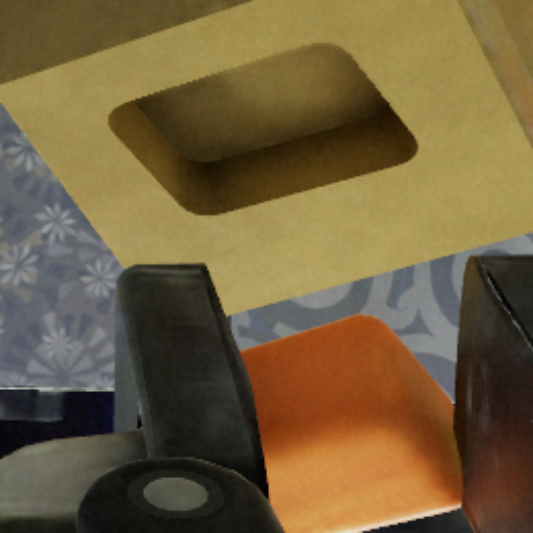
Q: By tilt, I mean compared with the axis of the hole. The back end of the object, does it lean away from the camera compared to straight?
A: No

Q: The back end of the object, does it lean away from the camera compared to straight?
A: No

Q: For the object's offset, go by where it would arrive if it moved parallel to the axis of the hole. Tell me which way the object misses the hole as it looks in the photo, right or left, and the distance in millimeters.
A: Right, 2.2 millimeters
